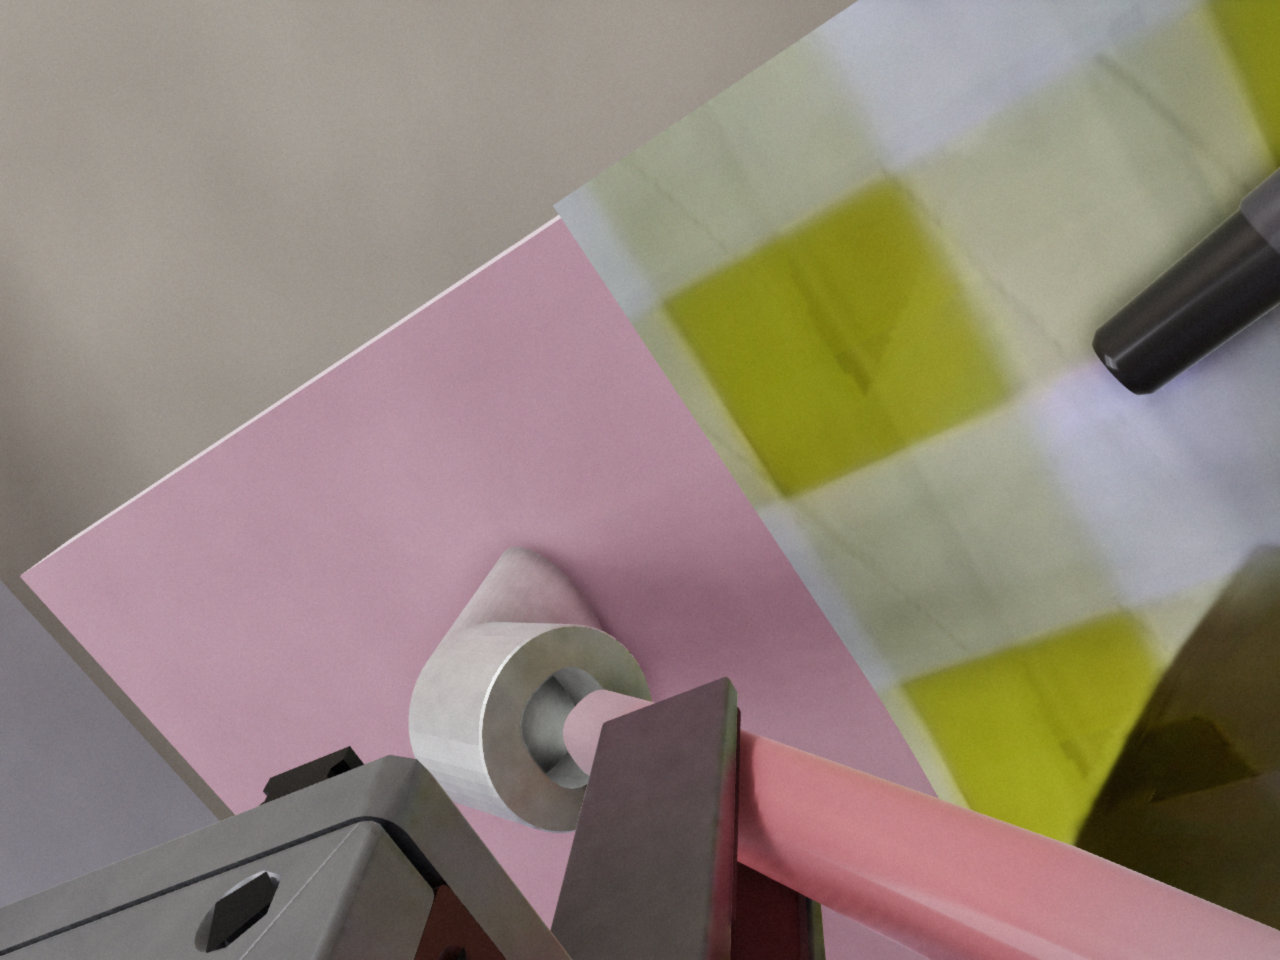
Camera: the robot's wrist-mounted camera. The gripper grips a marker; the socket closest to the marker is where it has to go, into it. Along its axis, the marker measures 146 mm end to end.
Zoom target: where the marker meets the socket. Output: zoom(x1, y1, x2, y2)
zoom(350, 460, 850, 960)
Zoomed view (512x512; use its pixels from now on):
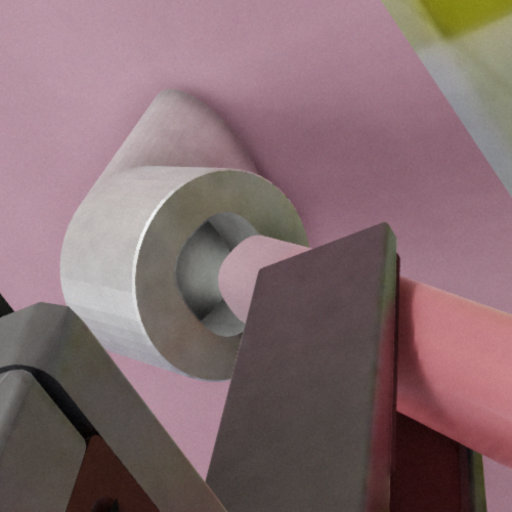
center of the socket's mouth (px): (227, 274)
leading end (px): (252, 278)
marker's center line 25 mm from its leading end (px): (331, 312)
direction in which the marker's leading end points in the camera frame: [-0.55, -0.03, 0.84]
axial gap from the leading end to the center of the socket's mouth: 11.4 mm
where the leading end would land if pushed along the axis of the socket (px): (220, 273)
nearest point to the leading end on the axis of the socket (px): (260, 279)

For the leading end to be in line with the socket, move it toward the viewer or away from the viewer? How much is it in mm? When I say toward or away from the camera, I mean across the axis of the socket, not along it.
1.7 mm away

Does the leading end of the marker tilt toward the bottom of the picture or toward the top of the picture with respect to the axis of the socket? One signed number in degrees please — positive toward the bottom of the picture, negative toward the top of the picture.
-7

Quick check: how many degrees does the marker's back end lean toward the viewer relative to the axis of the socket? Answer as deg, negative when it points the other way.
0

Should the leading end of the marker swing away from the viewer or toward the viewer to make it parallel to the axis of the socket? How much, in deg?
0°
